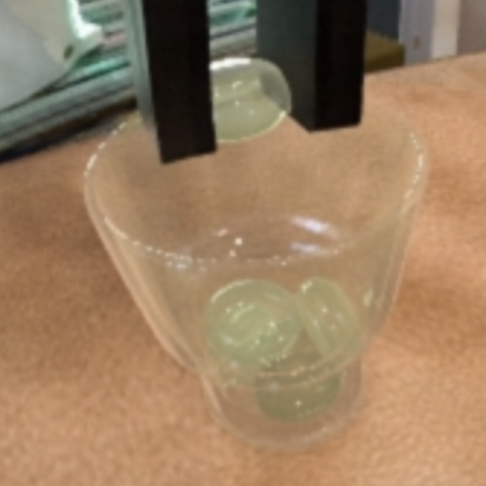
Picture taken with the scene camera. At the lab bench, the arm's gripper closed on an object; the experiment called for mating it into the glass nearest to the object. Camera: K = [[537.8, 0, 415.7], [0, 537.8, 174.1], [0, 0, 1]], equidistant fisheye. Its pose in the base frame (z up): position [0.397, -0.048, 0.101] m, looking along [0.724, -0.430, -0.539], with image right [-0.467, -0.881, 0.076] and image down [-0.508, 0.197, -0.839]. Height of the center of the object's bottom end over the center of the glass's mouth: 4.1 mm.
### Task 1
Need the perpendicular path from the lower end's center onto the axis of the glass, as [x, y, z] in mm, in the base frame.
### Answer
[-1.5, -1.9, 0.0]

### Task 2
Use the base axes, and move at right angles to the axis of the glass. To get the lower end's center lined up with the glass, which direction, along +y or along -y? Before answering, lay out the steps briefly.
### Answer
Move right ≈ 2.2 mm, along [-0.17, -0.99, 0.00]
Move to the far side ≈ -1.1 mm, along [0.99, -0.17, 0.00]
y: 2.2 × -0.99 + -1.1 × -0.17 = -2.0 mm
Answer: -y

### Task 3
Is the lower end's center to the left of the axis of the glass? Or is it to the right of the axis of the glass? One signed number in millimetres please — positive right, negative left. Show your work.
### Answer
Lower end at [236, 121], glass at [253, 148]
Gap along the axis ≈ 4.1 mm
Pushed straight in, it lands at [239, 145]
Its miss has a component of 14.4 px left
Scale that way ≈ 6.69 px/mm
Offset = 14.4 / 6.69 = 2.2 mm
Answer: -2.2

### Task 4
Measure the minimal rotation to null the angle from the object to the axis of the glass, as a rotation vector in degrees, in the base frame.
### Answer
[2, -4, 0]

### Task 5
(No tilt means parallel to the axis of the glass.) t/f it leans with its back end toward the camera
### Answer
false

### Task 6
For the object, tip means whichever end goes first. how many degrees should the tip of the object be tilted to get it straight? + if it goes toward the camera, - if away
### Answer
-4°
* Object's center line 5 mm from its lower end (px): [232, 88]
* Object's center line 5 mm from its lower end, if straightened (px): [233, 89]
